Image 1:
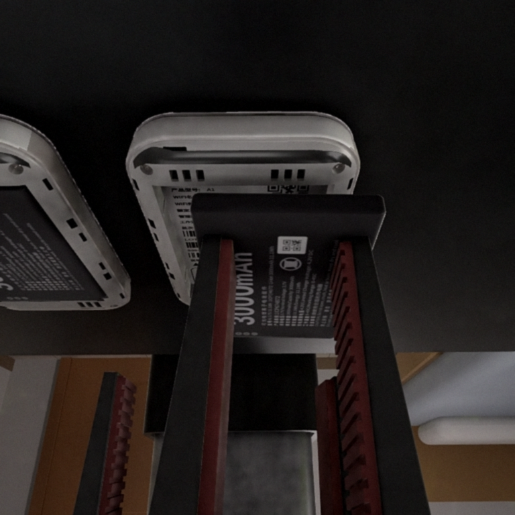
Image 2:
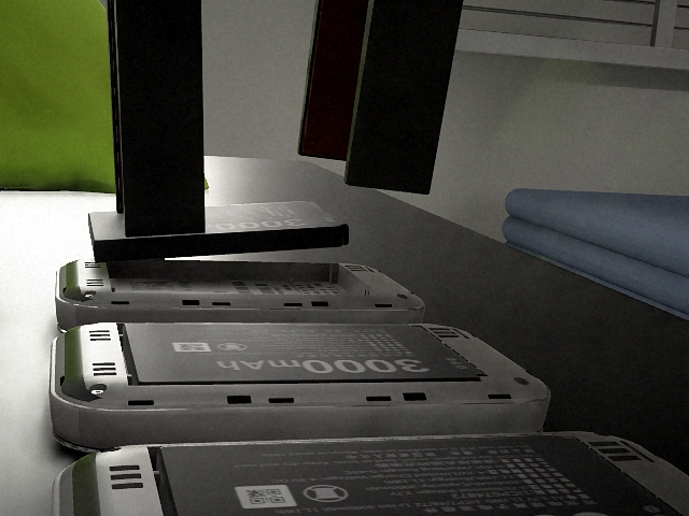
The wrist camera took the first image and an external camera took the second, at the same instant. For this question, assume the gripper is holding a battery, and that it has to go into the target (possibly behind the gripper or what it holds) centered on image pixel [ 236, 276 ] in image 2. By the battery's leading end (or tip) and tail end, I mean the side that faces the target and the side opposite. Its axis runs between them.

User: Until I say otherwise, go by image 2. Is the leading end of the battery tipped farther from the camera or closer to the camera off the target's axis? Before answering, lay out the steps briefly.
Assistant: If it were straight, the battery would be seen about 80° from end-on
It's seen about 78° from end-on
Its tail end leans 80 - 78 = 2° closer to the camera, so its leading end points farther from the camera
Final answer: Farther

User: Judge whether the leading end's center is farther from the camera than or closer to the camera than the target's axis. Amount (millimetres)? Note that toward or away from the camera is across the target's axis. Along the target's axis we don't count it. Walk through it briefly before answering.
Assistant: Image 2: leading end at (215, 239), target at (236, 276)
Image 1: leading end at (281, 271), target at (246, 254)
Let g be the gap along the axis, d the offset away from image 2's camera, and s the offset to the right in image 2
s ≈ -7.4 mm
In image 2 it looks 11.6 mm out along the axis: 0.98 g + 0.2 d = 11.6
In image 1 it looks 11.5 mm across the axis (right is positive): 0.99 d - 0.14 s = 11.5
Solving: g = 9.7 mm, d = 10.6 mm
Final answer: Farther, 10.6 mm

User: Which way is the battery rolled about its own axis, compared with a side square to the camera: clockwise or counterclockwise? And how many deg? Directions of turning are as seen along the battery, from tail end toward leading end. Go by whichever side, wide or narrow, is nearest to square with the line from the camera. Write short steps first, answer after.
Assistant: Across its leading end, its midline runs from (91, 246) to (331, 232)
Square to the camera, that would run from (92, 242) to (334, 235)
So it's rolled about 8° counterclockwise
Final answer: Counterclockwise, 8 deg
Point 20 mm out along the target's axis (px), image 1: (246, 308)
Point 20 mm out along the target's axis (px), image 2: (240, 213)
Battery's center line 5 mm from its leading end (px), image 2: (214, 223)
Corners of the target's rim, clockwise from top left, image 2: (103, 258), (338, 263), (382, 296), (110, 293)
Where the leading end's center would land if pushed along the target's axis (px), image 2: (213, 269)
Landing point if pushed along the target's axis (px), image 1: (280, 246)

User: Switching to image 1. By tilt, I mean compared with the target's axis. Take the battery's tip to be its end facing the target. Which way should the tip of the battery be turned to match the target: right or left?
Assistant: Left

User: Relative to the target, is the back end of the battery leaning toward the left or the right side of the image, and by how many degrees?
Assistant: Toward the left side, 2 degrees
